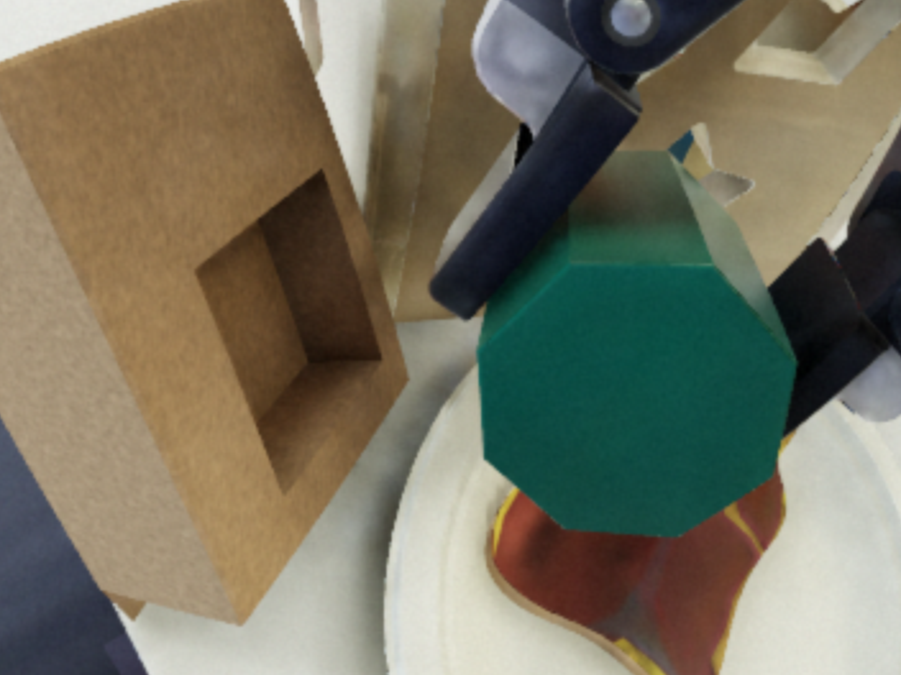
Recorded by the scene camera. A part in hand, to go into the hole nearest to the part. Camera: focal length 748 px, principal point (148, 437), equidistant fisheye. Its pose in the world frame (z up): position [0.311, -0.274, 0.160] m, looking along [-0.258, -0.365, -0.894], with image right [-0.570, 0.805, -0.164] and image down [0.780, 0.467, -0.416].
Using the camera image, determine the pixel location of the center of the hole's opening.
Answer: (306, 322)
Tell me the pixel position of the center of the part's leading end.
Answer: (496, 325)
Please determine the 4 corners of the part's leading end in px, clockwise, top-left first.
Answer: (501, 210), (511, 315), (482, 469), (474, 340)
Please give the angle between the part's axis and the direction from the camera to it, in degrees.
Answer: 83°
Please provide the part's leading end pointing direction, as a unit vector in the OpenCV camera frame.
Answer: [-0.84, -0.05, 0.54]
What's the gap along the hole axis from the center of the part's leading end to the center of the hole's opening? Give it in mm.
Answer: 32.5 mm
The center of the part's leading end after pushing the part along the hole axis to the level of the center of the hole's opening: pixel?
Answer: (303, 332)
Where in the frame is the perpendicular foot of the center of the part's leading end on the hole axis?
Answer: (498, 314)
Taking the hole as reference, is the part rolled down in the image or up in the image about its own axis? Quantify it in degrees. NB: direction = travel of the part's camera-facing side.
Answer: Down, 1°
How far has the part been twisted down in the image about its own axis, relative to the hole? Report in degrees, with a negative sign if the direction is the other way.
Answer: 1
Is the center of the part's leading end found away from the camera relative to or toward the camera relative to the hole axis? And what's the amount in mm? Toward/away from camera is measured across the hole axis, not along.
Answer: Toward, 1.2 mm
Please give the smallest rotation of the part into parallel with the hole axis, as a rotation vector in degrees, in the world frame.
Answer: [9, 5, -4]
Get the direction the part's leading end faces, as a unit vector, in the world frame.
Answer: [0.30, -0.90, -0.33]
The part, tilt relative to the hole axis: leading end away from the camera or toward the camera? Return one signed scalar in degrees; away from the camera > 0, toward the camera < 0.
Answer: -11
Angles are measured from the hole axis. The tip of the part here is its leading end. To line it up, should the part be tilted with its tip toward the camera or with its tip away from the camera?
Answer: Tilt it 11° with its tip away from the camera.
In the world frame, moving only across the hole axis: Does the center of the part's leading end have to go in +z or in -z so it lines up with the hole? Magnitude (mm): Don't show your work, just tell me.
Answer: 0.0 mm
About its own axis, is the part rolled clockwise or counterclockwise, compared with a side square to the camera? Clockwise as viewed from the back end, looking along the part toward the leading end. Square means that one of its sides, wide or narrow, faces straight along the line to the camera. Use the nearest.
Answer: Counterclockwise
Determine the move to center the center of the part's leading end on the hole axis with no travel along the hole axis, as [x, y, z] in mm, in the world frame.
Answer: [-1.9, -0.5, 0.0]
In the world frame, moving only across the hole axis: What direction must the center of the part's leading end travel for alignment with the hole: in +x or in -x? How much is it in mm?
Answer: -x, 1.9 mm
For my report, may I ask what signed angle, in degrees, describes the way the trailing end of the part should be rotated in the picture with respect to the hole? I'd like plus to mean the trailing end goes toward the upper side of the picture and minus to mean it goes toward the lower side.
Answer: +2°
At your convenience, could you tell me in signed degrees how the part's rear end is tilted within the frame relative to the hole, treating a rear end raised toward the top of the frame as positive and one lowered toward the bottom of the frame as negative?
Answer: -2°
